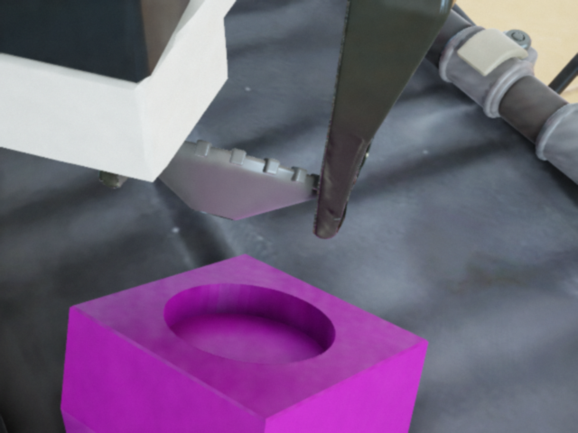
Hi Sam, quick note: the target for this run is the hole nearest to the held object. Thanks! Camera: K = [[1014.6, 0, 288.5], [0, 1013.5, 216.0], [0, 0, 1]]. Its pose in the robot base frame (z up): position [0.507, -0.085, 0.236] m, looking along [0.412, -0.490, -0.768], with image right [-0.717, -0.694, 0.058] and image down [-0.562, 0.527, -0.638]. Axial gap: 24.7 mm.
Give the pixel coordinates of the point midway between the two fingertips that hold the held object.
(222, 201)
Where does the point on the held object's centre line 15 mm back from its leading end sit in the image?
(228, 156)
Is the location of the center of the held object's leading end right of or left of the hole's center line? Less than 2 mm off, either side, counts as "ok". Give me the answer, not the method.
left
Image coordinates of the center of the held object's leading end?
(213, 215)
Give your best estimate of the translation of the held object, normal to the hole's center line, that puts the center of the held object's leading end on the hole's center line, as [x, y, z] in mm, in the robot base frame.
[-13.0, -4.6, 1.8]
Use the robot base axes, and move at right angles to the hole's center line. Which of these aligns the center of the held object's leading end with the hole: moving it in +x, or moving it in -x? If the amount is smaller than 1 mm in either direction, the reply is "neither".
-x
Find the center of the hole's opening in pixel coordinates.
(250, 320)
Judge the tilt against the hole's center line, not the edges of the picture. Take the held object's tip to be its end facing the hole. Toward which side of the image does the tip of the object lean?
Left
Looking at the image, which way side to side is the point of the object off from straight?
Left
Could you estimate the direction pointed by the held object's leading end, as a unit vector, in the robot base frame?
[-0.39, 0.70, -0.60]
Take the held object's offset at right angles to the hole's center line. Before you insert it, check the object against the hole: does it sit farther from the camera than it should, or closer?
Farther
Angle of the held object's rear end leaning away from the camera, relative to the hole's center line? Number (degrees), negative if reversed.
22
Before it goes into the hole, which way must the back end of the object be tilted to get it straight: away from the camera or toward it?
The back end must be tilted 22° toward the camera.
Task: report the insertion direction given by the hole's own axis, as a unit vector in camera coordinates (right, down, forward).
[-0.15, 0.93, 0.34]
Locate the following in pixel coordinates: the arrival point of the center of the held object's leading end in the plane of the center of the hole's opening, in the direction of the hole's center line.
(201, 304)
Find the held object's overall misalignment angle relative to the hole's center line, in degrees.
23°
